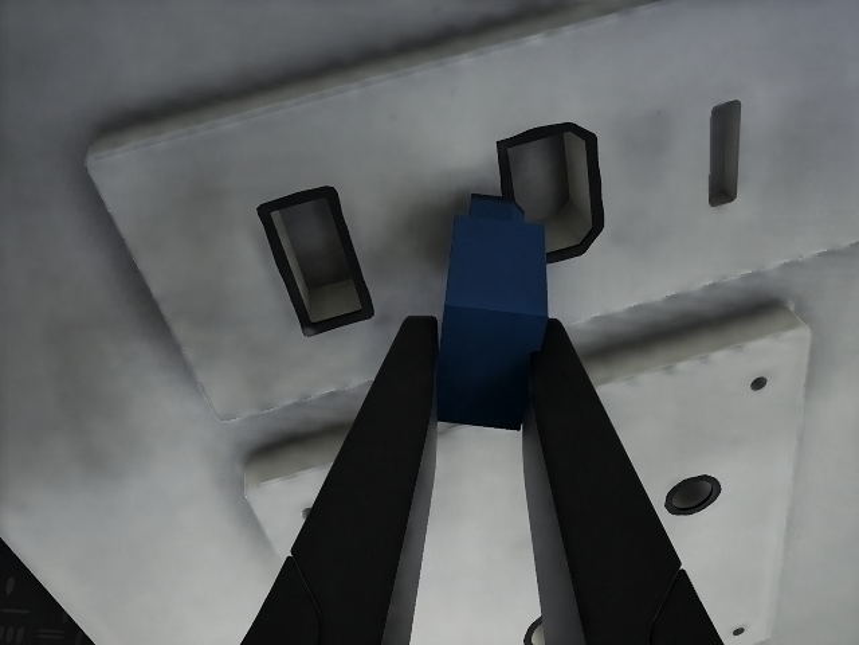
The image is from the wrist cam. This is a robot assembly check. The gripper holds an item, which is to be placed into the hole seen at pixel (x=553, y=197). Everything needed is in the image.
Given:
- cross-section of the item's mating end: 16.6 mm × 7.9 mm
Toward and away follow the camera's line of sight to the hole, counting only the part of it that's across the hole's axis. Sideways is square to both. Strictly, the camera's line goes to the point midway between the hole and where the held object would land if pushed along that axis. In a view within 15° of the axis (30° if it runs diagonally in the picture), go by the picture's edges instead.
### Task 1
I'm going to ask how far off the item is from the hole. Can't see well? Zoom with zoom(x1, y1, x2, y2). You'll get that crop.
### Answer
zoom(260, 10, 600, 350)
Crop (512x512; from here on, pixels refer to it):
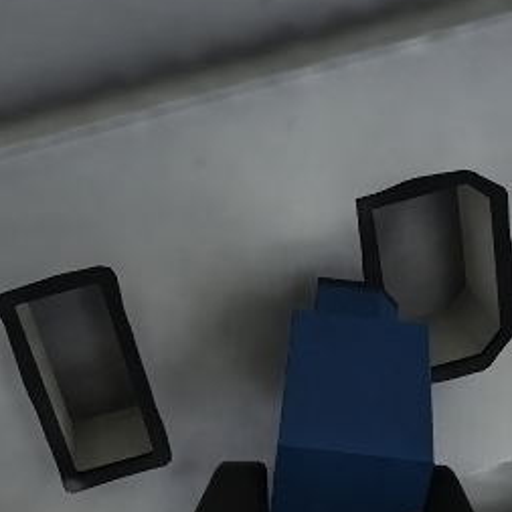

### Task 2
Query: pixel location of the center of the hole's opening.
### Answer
(442, 283)

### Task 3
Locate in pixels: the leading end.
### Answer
(348, 351)

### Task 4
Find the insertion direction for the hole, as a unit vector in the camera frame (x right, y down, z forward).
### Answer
[-0.19, -0.56, 0.80]

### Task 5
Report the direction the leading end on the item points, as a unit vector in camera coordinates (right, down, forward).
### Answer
[0.09, -0.68, 0.72]

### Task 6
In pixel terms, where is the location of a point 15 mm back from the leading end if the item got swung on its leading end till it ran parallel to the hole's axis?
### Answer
(391, 432)

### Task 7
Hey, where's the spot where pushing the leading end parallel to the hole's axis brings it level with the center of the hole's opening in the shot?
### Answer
(340, 336)

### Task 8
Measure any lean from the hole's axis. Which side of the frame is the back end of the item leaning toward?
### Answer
Left

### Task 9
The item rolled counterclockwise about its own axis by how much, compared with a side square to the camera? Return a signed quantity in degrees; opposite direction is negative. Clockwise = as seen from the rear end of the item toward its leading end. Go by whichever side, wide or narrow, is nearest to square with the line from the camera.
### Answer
-5

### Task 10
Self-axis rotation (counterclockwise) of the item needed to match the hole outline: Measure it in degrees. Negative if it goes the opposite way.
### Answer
16

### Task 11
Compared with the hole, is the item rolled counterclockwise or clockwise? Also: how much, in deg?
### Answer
16 degrees clockwise

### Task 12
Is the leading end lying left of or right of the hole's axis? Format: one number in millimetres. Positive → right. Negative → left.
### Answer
-11

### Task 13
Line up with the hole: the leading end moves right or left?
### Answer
right
